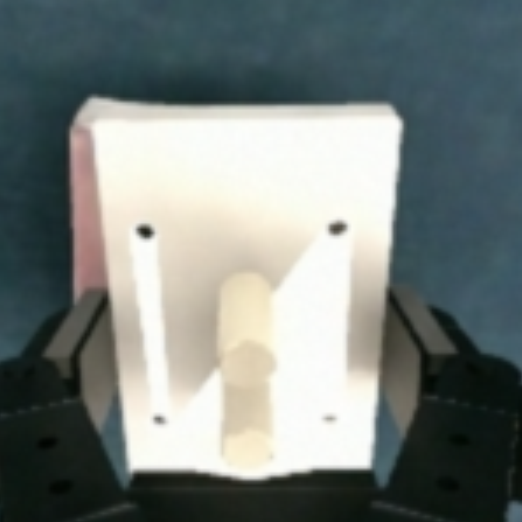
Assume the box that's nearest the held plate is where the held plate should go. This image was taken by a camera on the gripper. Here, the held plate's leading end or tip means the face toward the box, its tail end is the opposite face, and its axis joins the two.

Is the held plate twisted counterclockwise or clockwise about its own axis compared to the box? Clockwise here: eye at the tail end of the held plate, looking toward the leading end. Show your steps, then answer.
Across its leading end, its midline runs from (121,312) to (374,309)
Matched to the box, that would run from (120,301) to (373,320)
So it's rolled about 6° counterclockwise
Answer: Counterclockwise

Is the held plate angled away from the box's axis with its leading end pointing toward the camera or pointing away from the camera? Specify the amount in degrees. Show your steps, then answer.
If it were straight, the held plate would be seen about 34° from end-on
It's seen about 33° from end-on
Its tail end leans 34 - 33 = 1° toward the camera, so its leading end points away from the camera
Answer: Away, 1°

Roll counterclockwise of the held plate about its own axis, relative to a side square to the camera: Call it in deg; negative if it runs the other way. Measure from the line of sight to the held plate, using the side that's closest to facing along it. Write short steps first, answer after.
Across its leading end, its midline runs from (121,312) to (374,309)
Square to the camera, that would run from (121,313) to (374,308)
So it's rolled about 0°
Answer: 0

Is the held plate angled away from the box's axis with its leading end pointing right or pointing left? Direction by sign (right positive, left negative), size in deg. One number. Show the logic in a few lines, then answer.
Leading end at (247,311)
30 mm back along its center line: (249,396)
If it were straight, that would be at (248,398)
The difference has a component of 1.2 px right
At about 5.19 px/mm, that's 1.2 / 5.19 = 0.2 mm
Its tail end leans asin(0.2 / 30) = 0° that way
Answer: 0

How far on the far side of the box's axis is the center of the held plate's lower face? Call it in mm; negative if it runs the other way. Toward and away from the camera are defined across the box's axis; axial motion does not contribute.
0.8
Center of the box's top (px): (178,277)
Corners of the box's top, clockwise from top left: (68,125), (302,145), (268,401), (74,387)
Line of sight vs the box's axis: 31°
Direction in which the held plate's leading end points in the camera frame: [0.00, -0.41, 0.91]
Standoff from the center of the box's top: 11.1 mm
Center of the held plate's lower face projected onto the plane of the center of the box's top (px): (247,286)
